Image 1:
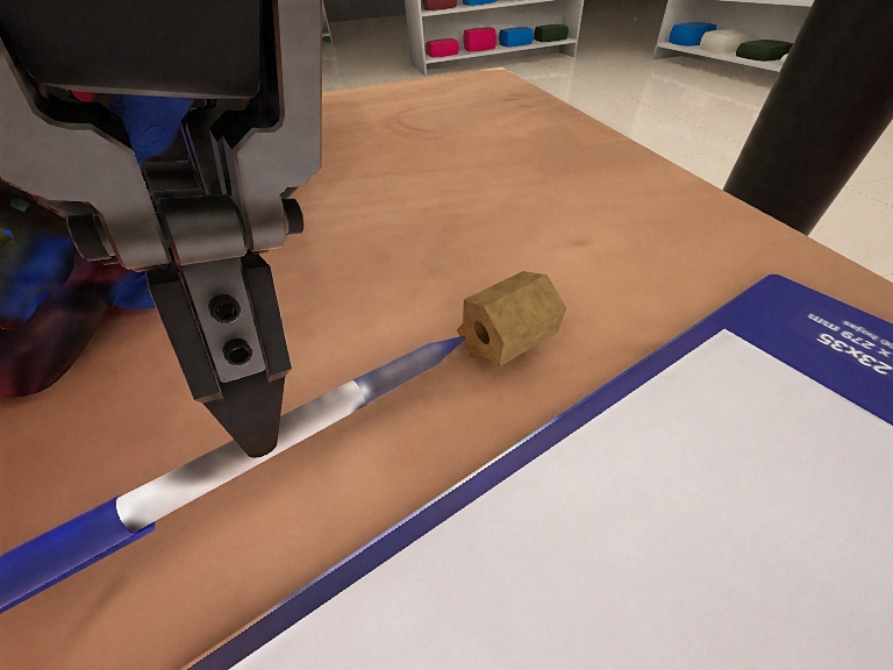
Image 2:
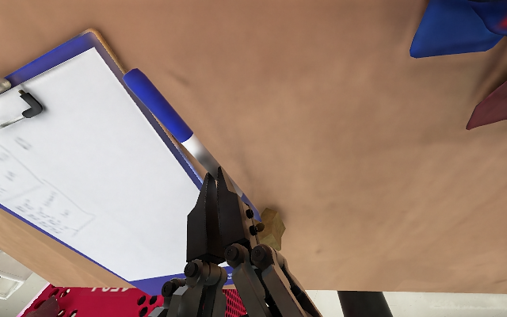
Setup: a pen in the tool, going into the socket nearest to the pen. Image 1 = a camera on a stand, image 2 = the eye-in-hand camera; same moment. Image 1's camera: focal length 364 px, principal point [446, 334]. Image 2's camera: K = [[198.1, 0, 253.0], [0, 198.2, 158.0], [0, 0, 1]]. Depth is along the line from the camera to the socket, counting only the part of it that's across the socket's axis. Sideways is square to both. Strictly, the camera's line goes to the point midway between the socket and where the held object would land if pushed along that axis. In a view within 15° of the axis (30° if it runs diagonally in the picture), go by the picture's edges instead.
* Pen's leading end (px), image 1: [464, 337]
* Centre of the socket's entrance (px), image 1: [481, 332]
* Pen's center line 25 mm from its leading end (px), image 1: [413, 364]
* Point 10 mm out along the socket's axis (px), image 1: [460, 343]
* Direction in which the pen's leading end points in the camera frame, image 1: [0.79, -0.40, 0.46]
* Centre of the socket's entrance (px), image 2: [259, 227]
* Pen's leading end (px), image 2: [261, 221]
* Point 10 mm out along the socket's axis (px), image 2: [256, 221]
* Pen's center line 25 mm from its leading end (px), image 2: [249, 208]
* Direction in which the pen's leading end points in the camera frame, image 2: [0.44, 0.66, 0.61]
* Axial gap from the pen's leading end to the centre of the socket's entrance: 5.7 mm
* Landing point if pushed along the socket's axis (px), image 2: [263, 224]
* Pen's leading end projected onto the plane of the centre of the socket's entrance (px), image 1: [476, 331]
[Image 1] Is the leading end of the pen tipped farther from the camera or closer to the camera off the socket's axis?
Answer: Farther
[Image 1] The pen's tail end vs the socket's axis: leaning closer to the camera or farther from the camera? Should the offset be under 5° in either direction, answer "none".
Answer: Closer
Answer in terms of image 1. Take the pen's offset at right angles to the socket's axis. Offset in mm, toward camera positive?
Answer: -4.0 mm
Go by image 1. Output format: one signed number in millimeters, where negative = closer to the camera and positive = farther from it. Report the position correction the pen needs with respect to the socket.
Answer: -4.0
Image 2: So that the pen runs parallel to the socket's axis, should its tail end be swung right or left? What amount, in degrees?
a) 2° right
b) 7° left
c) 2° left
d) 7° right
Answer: d
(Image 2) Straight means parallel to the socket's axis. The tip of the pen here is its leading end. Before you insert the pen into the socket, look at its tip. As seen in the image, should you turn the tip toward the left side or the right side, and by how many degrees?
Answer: The left side, 7 degrees
